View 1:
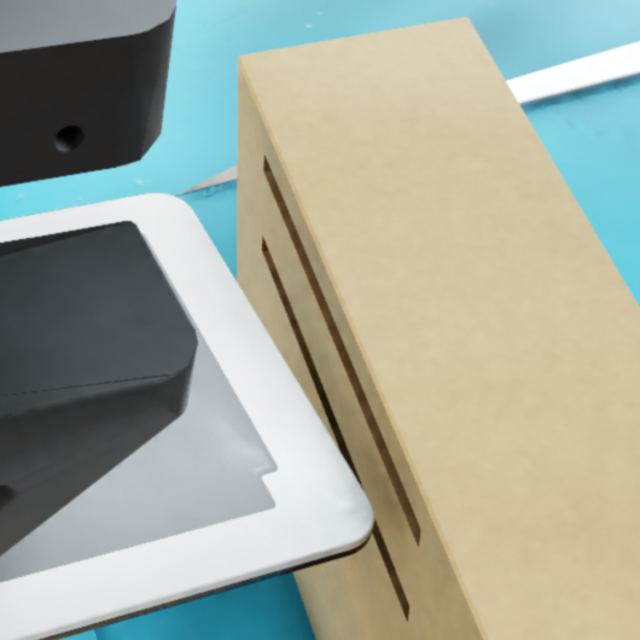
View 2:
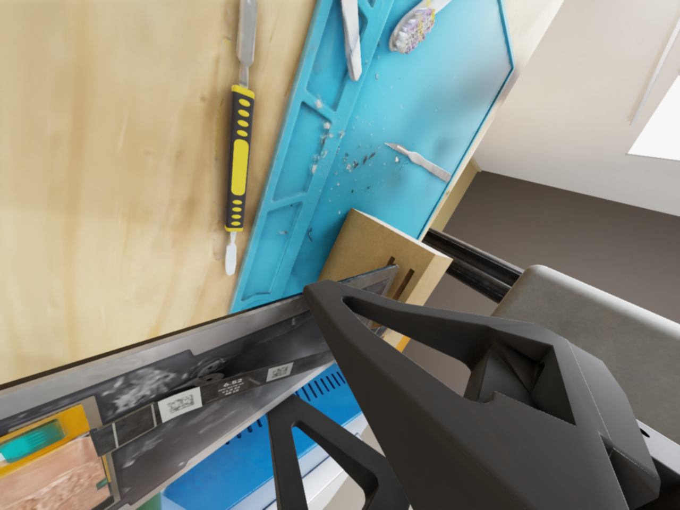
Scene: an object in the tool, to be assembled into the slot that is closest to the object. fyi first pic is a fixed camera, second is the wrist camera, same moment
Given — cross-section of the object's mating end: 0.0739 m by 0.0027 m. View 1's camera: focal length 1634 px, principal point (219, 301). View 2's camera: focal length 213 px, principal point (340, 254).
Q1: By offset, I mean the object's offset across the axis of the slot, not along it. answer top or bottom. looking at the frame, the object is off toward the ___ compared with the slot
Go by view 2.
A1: top
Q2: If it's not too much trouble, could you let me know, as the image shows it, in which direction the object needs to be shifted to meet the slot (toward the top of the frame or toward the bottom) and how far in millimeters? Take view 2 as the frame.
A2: Toward the bottom of the frame, 5 mm
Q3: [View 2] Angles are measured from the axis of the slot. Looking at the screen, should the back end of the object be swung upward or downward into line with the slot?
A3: upward
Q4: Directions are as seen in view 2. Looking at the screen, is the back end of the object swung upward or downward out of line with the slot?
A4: downward
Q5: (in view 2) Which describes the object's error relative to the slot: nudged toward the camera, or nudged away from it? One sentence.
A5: It's nudged away from the camera.
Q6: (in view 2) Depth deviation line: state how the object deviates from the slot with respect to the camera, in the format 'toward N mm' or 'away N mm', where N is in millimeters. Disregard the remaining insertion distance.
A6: away 1 mm
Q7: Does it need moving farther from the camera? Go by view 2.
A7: No.
